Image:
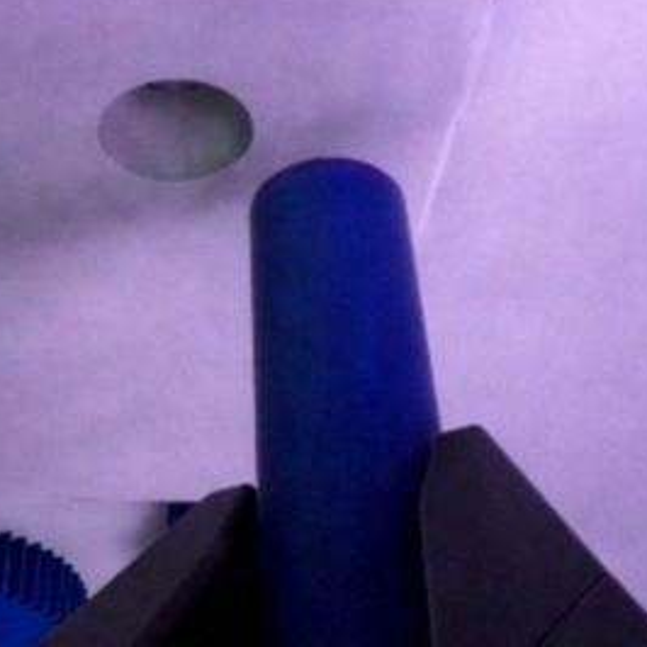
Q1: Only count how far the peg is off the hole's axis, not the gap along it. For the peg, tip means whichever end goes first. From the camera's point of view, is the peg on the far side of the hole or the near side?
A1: The near side
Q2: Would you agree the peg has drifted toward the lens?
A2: Yes
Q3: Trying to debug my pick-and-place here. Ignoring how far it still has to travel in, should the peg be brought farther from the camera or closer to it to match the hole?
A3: Farther
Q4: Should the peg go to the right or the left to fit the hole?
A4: It should go to the left.
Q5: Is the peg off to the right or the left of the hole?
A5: It's off to the right.
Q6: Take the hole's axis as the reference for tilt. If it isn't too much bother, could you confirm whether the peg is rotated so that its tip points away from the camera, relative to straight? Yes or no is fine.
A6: Yes
